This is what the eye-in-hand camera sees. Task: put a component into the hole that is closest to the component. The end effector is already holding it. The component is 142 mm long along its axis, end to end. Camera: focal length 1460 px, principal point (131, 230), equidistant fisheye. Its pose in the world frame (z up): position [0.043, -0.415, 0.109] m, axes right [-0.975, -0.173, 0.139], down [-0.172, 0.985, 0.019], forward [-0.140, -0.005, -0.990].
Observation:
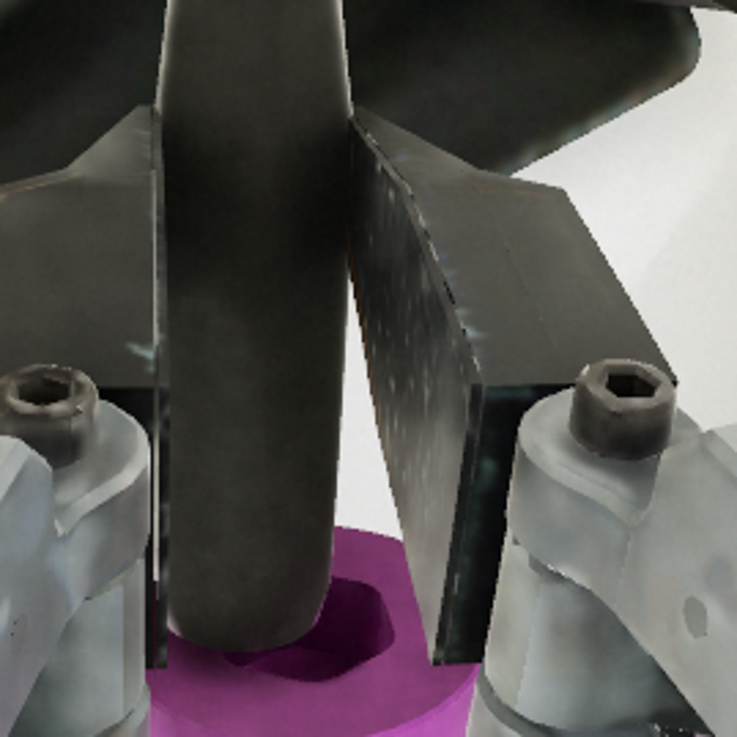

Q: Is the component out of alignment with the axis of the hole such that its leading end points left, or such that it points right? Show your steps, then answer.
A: Leading end at (238, 618)
50 mm back along its center line: (252, 141)
If it were straight, that would be at (221, 151)
The difference has a component of 31.0 px right
At about 11.37 px/mm, that's 31.0 / 11.37 = 2.7 mm
Its tail end leans asin(2.7 / 50) = 3° that way, so its leading end points left
Answer: left
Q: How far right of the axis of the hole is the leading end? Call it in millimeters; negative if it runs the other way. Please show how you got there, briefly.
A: Leading end at (238, 618), hole at (303, 623)
Gap along the axis ≈ 1.2 mm
Pushed straight in, it lands at (238, 627)
Its miss has a component of 64.8 px left
Scale that way ≈ 9.76 px/mm
Offset = 64.8 / 9.76 = 6.6 mm
Answer: -6.6
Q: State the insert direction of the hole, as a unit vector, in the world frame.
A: [-0.27, 0.90, -0.34]
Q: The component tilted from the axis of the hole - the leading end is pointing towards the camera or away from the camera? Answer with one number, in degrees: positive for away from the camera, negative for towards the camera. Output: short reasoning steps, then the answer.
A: Leading end at (238, 618)
50 mm back along its center line: (252, 141)
If it were straight, that would be at (221, 151)
The difference has a component of 11.2 px away from the camera
At about 3.62 px/mm, that's 11.2 / 3.62 = 3.1 mm
Its tail end leans asin(3.1 / 50) = 4° that way, so its leading end points towards the camera
Answer: -4
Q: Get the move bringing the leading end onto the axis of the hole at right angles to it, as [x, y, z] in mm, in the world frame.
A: [-6.4, -1.5, 1.1]
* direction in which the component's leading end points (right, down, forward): [0.00, 0.95, 0.31]
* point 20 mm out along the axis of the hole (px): (302, 457)
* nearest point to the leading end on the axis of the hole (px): (303, 614)
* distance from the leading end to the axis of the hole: 6.7 mm
